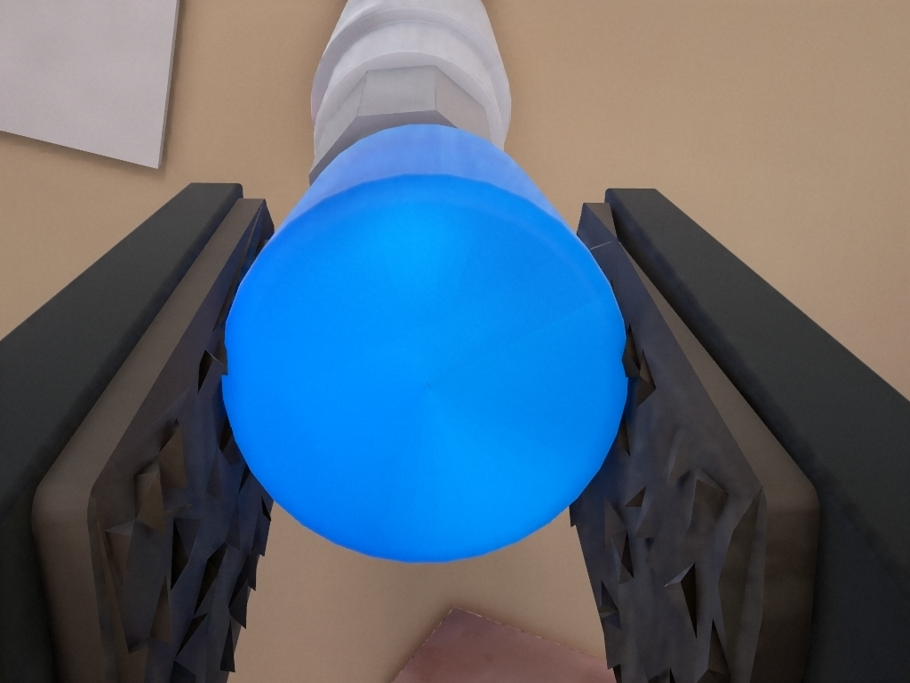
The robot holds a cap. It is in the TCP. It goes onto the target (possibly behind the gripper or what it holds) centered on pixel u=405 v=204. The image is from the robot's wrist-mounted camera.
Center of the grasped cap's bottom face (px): (424, 254)
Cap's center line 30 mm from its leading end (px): (425, 349)
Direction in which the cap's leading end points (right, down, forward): [-0.03, -0.29, 0.96]
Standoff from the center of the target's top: 4 mm
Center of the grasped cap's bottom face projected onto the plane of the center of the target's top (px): (424, 238)
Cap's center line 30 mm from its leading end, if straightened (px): (422, 428)

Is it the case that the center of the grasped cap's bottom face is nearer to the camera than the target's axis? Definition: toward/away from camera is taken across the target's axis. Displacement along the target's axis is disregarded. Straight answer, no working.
No

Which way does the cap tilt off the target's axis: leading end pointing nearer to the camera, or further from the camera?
Further

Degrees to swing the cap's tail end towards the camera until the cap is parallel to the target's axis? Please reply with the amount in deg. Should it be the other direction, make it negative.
-11
